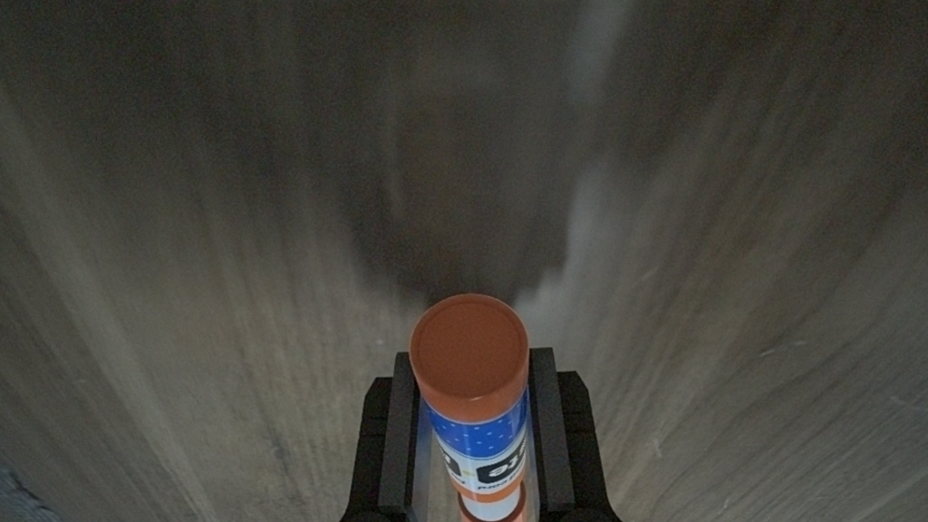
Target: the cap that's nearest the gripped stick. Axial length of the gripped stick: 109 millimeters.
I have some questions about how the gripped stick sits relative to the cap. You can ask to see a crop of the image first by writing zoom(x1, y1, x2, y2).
zoom(380, 312, 590, 522)
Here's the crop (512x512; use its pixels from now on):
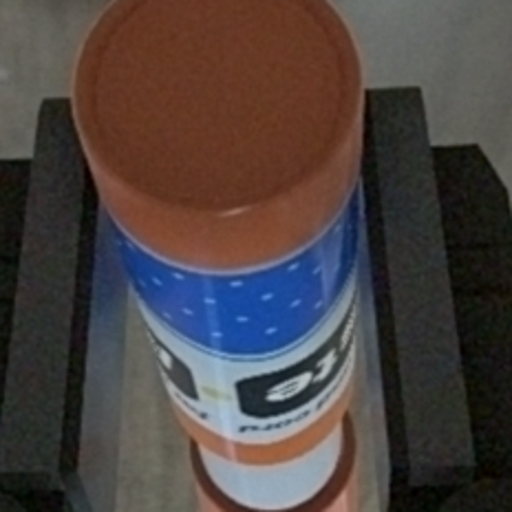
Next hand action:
Tilt the gripped stick's rear end 10° to the far side, pivoting on its leading end. Move the gripped stick 1.8 mm to the far side. Then slide it straight in.
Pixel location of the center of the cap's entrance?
(272, 442)
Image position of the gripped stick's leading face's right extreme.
(340, 425)
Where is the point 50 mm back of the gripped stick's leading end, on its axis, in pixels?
(252, 318)
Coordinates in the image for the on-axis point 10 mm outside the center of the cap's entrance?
(269, 411)
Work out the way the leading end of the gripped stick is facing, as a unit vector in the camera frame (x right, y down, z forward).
[0.08, 0.59, 0.80]
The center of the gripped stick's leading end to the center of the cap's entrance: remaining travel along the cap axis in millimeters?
6.8 mm
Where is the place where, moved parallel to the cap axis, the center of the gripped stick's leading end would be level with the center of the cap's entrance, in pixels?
(272, 454)
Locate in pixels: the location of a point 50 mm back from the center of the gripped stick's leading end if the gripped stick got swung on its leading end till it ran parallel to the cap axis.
(248, 249)
